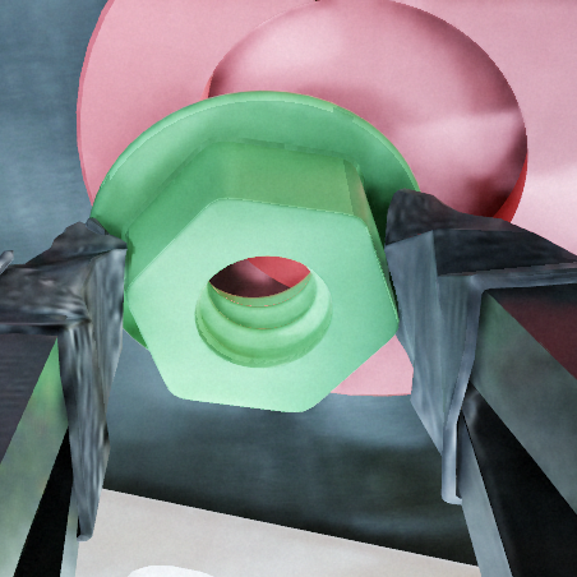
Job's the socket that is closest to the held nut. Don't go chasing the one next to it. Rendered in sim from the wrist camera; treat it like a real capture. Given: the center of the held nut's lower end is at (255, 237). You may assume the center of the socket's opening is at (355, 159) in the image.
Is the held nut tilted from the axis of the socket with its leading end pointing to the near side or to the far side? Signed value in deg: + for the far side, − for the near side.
-1
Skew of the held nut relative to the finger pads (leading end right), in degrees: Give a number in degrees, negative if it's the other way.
0
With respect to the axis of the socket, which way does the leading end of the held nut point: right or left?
left
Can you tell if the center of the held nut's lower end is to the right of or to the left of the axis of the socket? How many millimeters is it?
7.5 mm left
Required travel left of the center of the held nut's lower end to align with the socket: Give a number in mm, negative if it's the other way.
-7.5
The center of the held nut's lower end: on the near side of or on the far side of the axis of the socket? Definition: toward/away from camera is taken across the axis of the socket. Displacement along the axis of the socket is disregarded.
far side
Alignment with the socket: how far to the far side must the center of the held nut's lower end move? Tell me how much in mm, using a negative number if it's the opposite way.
-5.1
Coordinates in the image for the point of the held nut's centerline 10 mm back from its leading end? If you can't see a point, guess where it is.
(261, 294)
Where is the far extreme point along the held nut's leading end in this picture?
(216, 367)
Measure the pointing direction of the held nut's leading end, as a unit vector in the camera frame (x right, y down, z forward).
[-0.01, -0.64, 0.77]
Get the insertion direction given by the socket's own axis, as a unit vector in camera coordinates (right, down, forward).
[0.22, -0.57, 0.79]
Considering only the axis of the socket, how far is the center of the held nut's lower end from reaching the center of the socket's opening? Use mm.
13.0 mm
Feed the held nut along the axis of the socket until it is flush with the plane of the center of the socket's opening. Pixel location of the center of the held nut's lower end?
(276, 180)
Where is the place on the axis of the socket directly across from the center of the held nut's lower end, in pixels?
(340, 217)
